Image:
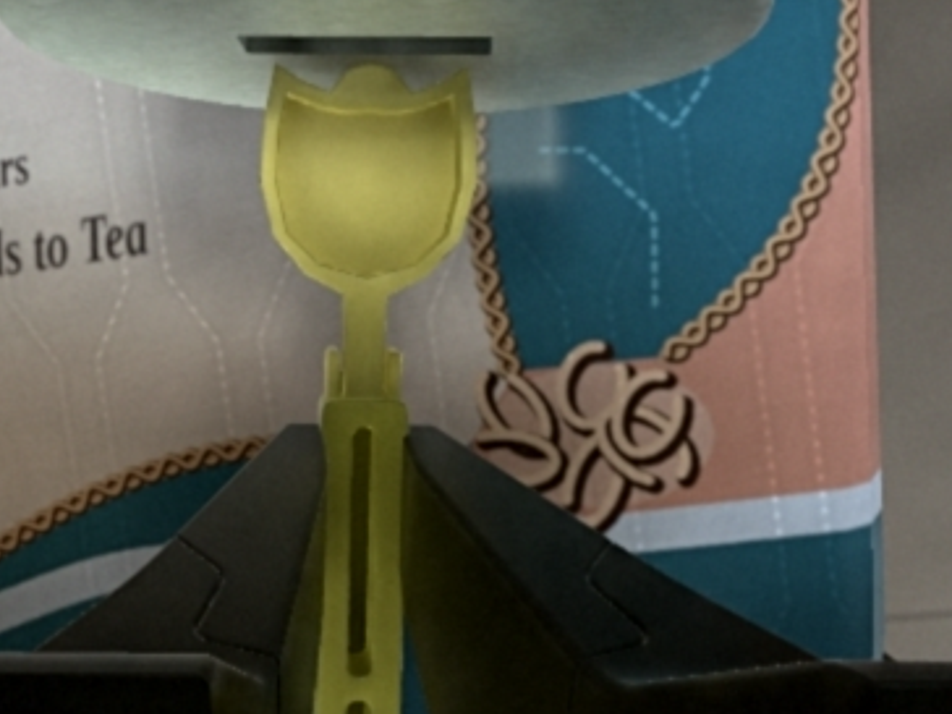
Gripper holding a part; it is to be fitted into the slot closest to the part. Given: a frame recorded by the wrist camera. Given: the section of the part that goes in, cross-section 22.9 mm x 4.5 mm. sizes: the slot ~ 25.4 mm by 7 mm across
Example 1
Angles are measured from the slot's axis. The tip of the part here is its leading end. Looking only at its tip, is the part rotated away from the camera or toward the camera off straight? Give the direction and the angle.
Toward the camera, 4°

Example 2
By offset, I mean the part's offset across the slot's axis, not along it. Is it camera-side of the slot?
No.

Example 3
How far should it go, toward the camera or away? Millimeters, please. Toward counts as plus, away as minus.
+5 mm

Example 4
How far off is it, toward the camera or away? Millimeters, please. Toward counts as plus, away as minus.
-5 mm
